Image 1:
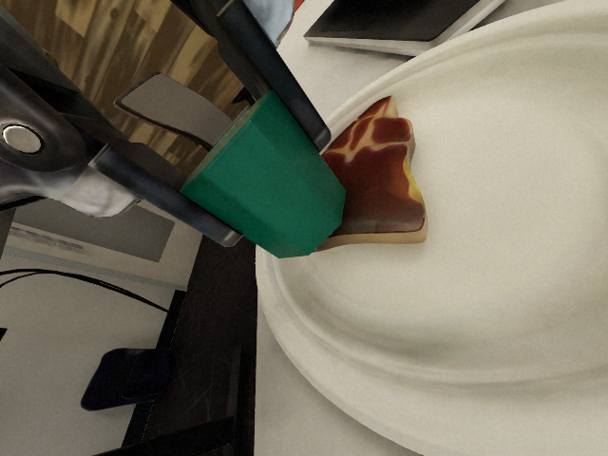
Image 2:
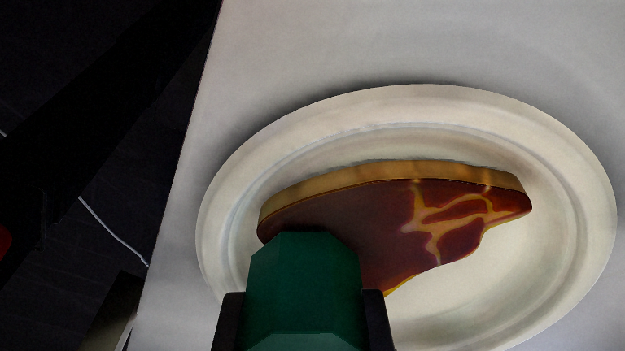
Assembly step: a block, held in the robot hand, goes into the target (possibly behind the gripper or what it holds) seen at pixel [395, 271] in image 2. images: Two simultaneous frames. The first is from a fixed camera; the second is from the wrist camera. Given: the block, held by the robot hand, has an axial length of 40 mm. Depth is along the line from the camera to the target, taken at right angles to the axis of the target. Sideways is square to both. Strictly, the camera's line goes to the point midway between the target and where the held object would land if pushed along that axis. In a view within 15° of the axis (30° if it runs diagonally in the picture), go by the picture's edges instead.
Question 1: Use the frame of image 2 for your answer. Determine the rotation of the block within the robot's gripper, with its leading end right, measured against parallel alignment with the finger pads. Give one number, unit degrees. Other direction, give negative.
0

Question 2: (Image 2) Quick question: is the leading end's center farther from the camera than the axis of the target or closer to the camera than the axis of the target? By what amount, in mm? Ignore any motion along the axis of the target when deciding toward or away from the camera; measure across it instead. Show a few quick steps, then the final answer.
Image 2: leading end at (304, 270), target at (395, 271)
Image 1: leading end at (304, 218), target at (378, 171)
Let g be the gap along the axis, d the offset away from image 2's camera, and s the offset to the right in image 2
s ≈ -33.2 mm
In image 2 it looks -3.4 mm out along the axis: 0.78 g + 0.62 d + 0.08 s = -3.4
In image 1 it looks -2.2 mm out along the axis: 0.73 g - 0.57 d + 0.38 s = -2.2
Solving: g = 6.7 mm, d = -9.7 mm
=> 9.7 mm closer

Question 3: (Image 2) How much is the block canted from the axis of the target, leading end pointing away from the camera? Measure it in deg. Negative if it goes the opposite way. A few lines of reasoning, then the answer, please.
If it were straight, the block would be seen about 51° from end-on
It's seen about 45° from end-on
Its rear end leans 51 - 45 = 6° closer to the camera, so its leading end points farther from the camera
=> +6

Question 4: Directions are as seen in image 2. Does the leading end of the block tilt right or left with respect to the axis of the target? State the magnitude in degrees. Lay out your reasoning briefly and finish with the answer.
Leading end at (304, 270)
30 mm back along its center line: (304, 343)
If it were straight, that would be at (299, 349)
The difference has a component of 6.2 px right
At about 3.31 px/mm, that's 6.2 / 3.31 = 1.9 mm
Its rear end leans asin(1.9 / 30) = 4° that way, so its leading end points left
=> 4 degrees left
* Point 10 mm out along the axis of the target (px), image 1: (369, 154)
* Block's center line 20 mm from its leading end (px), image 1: (271, 186)
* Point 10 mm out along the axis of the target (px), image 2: (398, 293)
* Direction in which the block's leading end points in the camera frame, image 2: [-0.01, -0.53, 0.85]
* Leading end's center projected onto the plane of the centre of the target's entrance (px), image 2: (306, 256)
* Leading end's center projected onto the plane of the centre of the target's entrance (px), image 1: (313, 225)
